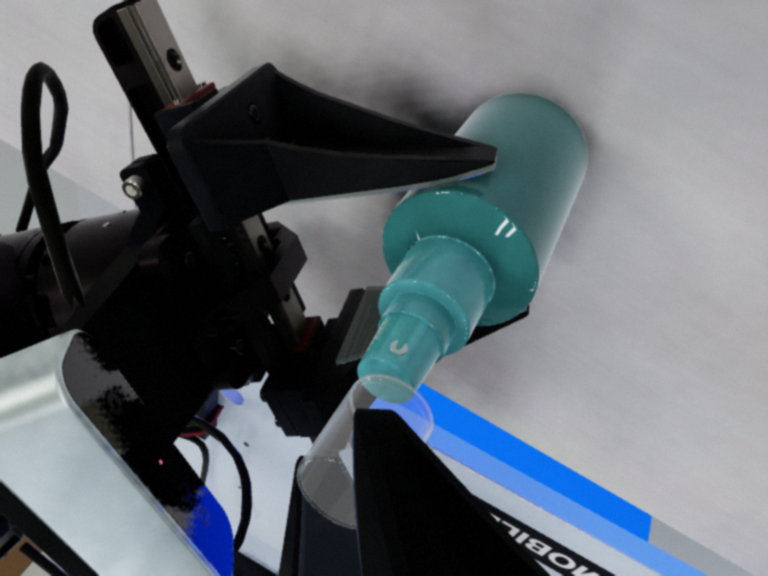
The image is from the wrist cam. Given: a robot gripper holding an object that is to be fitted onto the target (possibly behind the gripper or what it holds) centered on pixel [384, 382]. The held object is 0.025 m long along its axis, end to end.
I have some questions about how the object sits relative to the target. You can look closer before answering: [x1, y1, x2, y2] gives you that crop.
[280, 330, 500, 550]
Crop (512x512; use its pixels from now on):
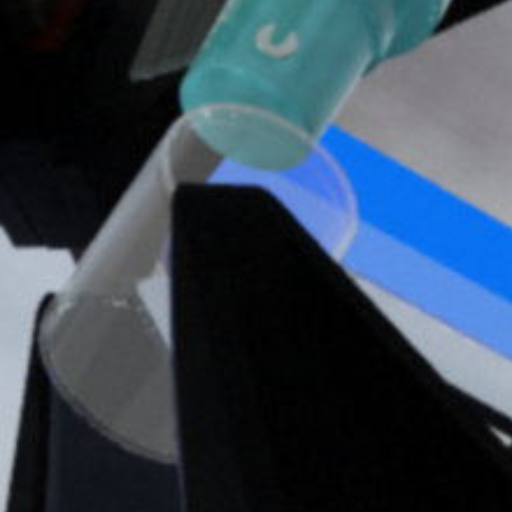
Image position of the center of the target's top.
(243,122)
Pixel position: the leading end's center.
(258,188)
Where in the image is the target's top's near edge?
(264,83)
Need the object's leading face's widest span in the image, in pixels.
214 px
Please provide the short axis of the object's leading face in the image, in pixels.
142 px
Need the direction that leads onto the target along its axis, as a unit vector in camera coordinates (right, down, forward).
[0.42, -0.61, 0.67]
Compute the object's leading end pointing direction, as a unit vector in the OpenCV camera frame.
[0.41, -0.49, 0.77]
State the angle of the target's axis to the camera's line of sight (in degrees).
55°
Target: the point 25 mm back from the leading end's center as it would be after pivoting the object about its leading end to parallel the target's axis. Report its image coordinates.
(135,409)
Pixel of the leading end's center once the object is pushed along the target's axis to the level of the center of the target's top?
(276,155)
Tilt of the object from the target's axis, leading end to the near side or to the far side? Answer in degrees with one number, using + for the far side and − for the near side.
+8
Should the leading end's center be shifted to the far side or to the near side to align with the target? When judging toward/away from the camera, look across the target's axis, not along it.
Near side
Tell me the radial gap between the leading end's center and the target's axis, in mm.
4.8 mm
